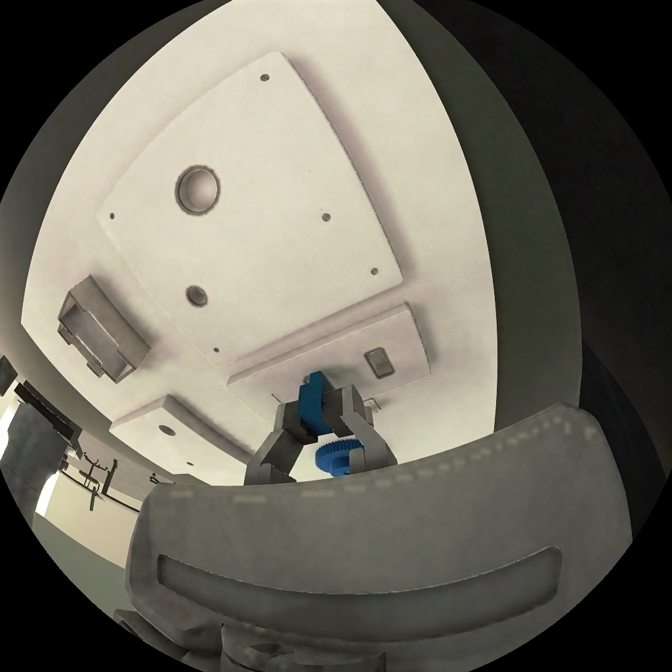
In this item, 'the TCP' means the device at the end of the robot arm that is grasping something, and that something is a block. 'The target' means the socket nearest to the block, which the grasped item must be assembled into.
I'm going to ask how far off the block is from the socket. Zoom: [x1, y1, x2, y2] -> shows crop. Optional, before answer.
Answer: [260, 320, 380, 440]
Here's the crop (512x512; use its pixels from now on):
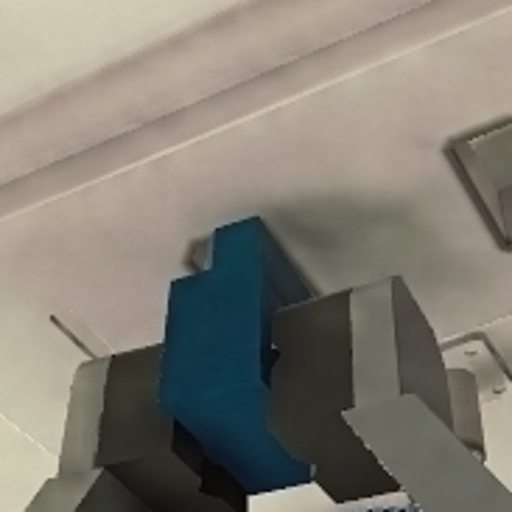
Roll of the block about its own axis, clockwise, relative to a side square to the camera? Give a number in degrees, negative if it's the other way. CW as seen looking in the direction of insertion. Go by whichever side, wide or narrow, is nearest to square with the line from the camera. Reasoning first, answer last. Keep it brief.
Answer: Across its leading end, its midline runs from (230, 275) to (287, 258)
Square to the camera, that would run from (227, 265) to (290, 268)
So it's rolled about 28° counterclockwise
Answer: -28
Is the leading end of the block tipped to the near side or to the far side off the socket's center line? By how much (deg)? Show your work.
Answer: If it were straight, the block would be seen about 48° from end-on
It's seen about 48° from end-on
Its tail end leans 48 - 48 = 0°
Answer: 0°
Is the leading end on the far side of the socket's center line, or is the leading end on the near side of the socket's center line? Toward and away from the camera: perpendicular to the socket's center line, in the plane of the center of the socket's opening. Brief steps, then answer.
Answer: Leading end at (258, 266), socket at (255, 283)
Gap along the axis ≈ 6.5 mm
Pushed straight in, it lands at (259, 229)
Its miss has a component of 54.4 px to the near side
Scale that way ≈ 5.1 px/mm
Offset = 54.4 / 5.1 = 10.7 mm
Answer: near side
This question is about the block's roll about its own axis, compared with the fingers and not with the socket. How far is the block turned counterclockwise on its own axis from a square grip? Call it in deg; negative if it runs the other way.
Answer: 0
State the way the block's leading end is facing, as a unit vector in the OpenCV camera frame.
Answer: [-0.01, -0.61, 0.80]
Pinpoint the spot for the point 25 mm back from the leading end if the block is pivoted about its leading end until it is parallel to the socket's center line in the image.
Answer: (256, 435)
